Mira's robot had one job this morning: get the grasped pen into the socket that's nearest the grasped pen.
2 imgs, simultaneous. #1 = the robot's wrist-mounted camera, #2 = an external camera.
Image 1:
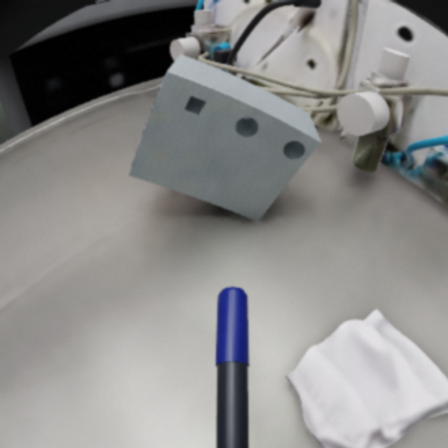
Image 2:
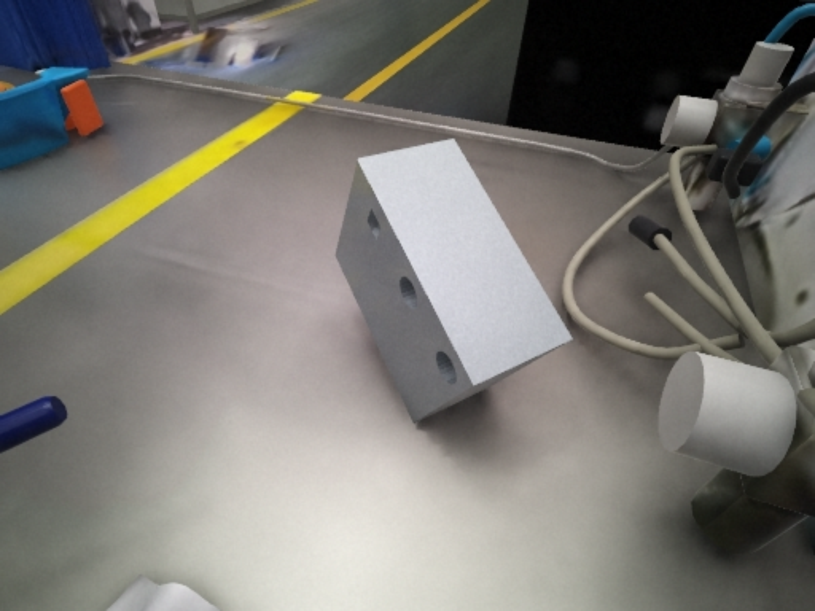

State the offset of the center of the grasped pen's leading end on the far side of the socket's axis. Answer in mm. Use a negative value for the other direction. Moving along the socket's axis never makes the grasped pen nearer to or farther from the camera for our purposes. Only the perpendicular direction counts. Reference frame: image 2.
7.0

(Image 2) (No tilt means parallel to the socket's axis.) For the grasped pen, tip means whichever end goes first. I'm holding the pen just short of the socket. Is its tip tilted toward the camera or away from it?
Toward the camera.

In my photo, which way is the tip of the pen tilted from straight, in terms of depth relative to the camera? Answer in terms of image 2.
Toward the camera

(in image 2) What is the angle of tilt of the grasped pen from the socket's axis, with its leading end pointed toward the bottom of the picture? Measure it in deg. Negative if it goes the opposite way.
-6
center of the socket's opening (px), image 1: (247, 127)
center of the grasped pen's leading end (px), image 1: (232, 292)
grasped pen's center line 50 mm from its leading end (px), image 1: (232, 430)
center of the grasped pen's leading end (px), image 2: (59, 407)
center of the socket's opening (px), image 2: (408, 292)
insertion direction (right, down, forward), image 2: [0.87, -0.31, 0.39]
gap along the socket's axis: 133.6 mm
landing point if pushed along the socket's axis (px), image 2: (400, 290)
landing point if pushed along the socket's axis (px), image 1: (236, 131)
